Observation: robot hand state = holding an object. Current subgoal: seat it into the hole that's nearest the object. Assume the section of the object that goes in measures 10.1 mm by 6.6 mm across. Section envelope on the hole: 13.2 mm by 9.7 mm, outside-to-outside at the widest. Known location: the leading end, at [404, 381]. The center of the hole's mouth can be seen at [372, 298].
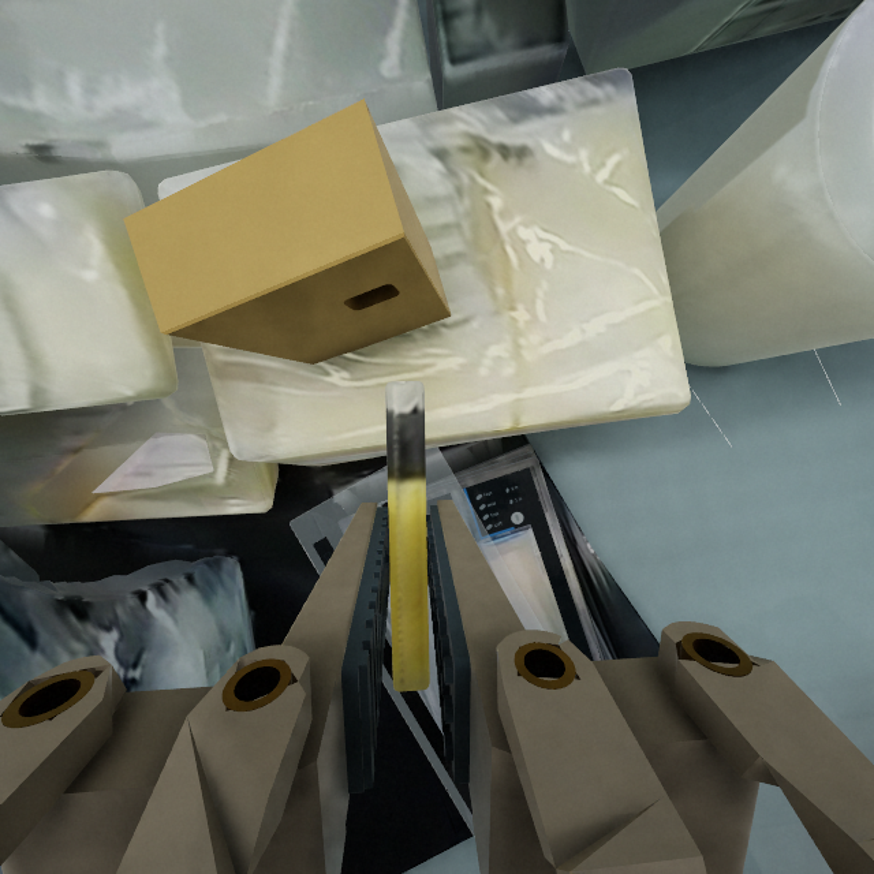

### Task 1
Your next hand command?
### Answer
Tilt the object's rear end 16° right and 3° closer to the camera, pivoting on its leading end. Turn it 14° counterclockwise, as seen from its rear end. Shift the object 1.7 mm left and 2.9 mm closer to the camera. Then slide it straight in.

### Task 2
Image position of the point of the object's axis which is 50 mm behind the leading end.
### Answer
[409, 568]

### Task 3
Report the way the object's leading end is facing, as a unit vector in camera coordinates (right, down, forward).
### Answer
[-0.02, -1.00, -0.07]

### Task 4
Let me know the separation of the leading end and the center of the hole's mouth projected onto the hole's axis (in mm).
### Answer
21.8 mm

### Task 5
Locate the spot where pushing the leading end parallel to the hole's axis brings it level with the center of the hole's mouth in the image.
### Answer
[380, 300]
